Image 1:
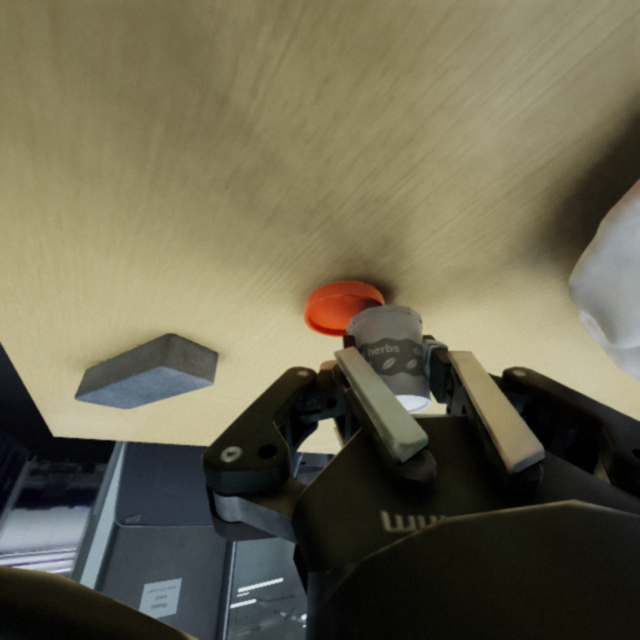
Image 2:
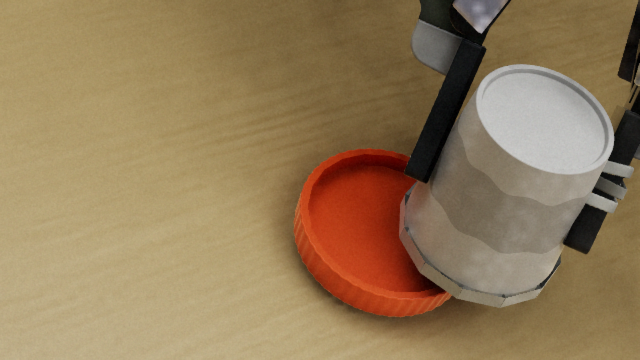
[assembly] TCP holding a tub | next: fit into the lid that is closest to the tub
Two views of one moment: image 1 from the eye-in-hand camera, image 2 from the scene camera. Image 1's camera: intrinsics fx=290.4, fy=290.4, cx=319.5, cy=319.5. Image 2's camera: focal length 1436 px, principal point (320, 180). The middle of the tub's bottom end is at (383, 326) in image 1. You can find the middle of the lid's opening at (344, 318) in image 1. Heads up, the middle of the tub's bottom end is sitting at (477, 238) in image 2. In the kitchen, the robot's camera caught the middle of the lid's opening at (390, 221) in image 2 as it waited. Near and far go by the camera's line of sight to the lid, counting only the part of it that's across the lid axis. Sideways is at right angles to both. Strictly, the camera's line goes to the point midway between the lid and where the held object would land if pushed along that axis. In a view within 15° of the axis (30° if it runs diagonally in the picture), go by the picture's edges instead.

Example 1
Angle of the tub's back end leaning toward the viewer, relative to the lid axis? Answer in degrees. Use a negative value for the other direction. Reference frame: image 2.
-1
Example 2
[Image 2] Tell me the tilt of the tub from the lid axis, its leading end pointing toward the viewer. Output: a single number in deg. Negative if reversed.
1
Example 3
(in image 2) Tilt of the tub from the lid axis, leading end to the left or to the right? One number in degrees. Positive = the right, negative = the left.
1
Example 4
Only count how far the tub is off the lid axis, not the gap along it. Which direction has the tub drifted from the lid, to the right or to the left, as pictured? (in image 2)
It has drifted to the right.
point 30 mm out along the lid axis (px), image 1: (348, 362)
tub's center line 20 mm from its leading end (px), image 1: (387, 355)
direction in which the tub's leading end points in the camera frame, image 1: [0.00, -0.84, 0.54]
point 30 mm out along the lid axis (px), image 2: (425, 153)
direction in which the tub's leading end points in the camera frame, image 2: [-0.26, 0.63, 0.73]
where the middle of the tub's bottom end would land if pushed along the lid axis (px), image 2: (467, 253)
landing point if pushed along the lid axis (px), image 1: (381, 315)
